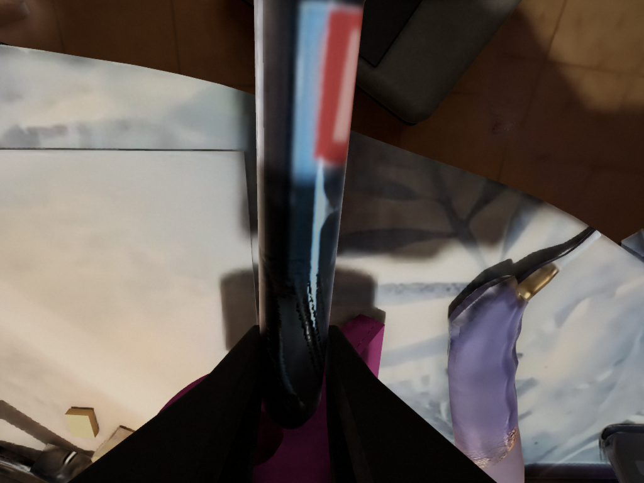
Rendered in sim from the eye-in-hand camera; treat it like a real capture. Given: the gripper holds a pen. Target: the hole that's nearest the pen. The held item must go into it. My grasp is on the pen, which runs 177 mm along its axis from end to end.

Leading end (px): (290, 408)
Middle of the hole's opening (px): (252, 436)
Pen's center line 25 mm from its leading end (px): (291, 346)
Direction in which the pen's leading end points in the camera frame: [-0.05, 0.89, 0.46]
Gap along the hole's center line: 12.0 mm
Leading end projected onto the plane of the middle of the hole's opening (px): (290, 435)
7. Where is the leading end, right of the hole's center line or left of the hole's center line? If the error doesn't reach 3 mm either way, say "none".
Right
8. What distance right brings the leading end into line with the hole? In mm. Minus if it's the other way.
-11.8
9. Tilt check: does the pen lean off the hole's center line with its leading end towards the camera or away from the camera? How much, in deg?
2 degrees away
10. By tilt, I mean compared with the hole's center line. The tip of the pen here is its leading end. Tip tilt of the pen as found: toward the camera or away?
As found, the tip is tilted 2° away from the camera.
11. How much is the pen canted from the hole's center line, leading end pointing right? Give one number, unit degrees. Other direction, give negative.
-1
